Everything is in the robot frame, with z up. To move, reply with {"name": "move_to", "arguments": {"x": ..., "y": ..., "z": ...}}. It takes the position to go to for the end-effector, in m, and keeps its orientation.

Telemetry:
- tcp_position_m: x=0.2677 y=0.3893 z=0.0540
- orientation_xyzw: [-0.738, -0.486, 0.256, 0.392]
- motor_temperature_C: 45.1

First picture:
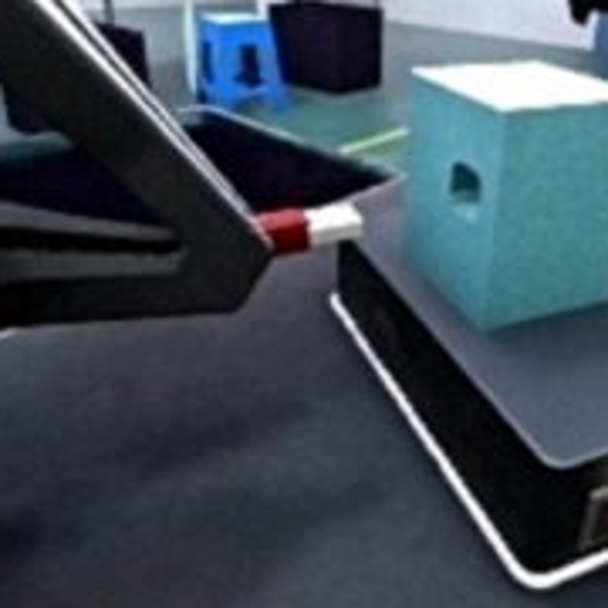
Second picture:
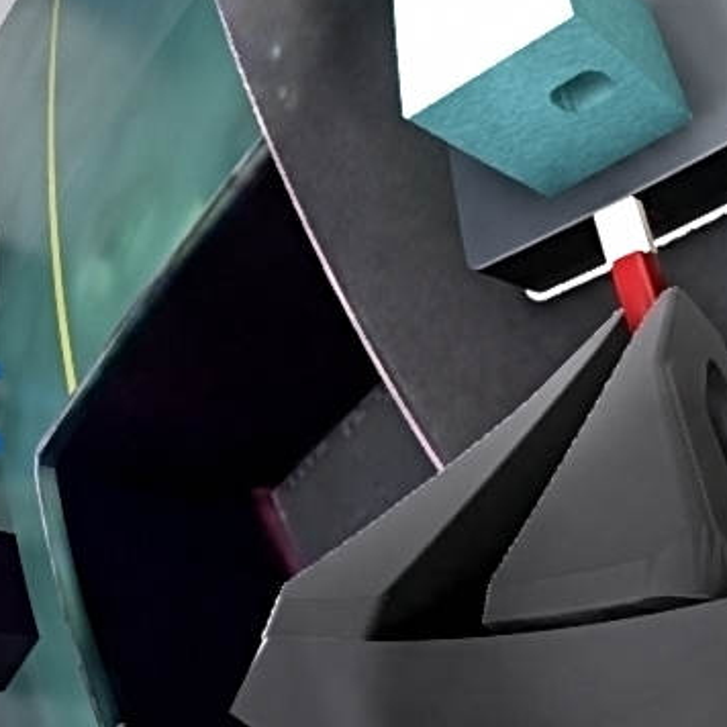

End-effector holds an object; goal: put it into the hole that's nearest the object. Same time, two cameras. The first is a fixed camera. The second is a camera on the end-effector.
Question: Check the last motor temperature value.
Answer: 45.1 C

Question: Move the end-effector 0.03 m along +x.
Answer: {"name": "move_to", "arguments": {"x": 0.2977, "y": 0.3893, "z": 0.0540}}
